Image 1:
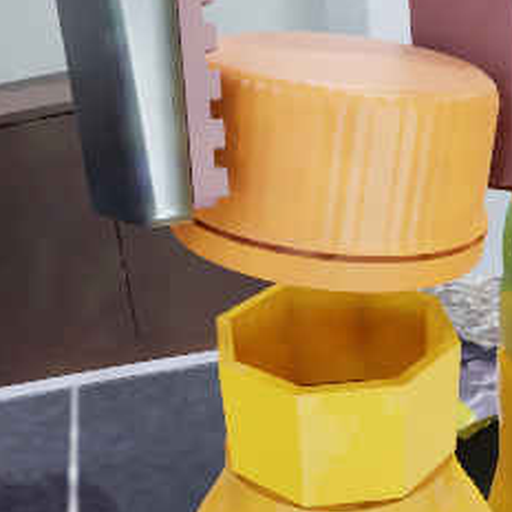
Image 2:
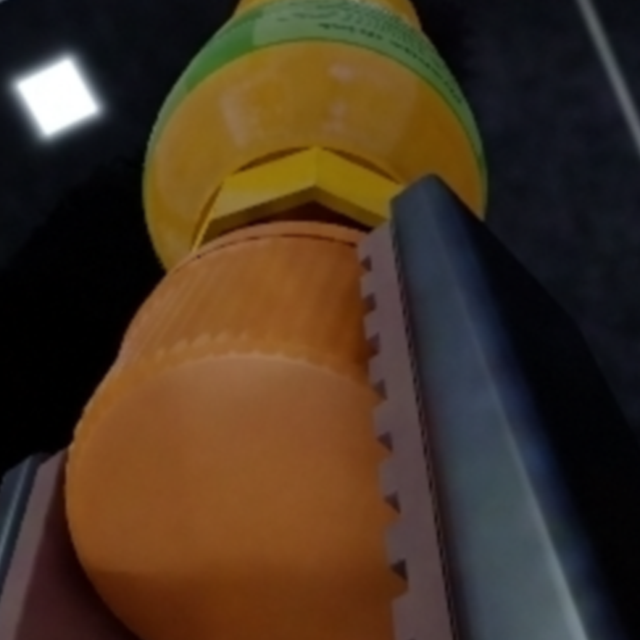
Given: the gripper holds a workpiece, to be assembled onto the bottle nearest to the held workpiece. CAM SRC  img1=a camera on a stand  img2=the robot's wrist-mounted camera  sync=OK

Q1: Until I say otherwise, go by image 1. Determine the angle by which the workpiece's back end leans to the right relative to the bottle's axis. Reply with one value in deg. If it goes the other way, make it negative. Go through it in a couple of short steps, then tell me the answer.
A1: Leading end at [326, 223]
10 mm back along its center line: [335, 129]
If it were straight, that would be at [319, 129]
The difference has a component of 15.8 px to the right
At about 10.3 px/mm, that's 15.8 / 10.3 = 1.5 mm
Its back end leans asin(1.5 / 10) = 9° that way, so its leading end points to the left
So: 9
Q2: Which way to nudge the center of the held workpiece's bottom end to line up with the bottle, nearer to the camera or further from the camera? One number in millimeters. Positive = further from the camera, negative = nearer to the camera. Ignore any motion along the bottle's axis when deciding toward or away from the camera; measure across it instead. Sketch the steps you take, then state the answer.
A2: Image 1: leading end at [326, 223], bottle at [334, 327]
Image 2: leading end at [309, 394], bottle at [307, 318]
Let g be the gap along the axis, d the offset away from image 1's camera, and s the offset to the right in image 1
s ≈ -0.1 mm
In image 1 it looks 10.8 mm out along the axis: 0.88 g + 0.48 d = 10.8
In image 2 it looks 6.4 mm out along the axis: 0.43 g + 0.86 d + 0.27 s = 6.4
Solving: g = 11.3 mm, d = 1.8 mm
So: -1.8
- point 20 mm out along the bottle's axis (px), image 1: [322, 146]
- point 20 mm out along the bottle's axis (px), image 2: [299, 432]
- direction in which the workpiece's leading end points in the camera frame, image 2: [0.12, -0.29, 0.95]
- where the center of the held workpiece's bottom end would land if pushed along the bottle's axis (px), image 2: [313, 335]
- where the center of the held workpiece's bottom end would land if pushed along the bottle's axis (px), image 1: [332, 319]
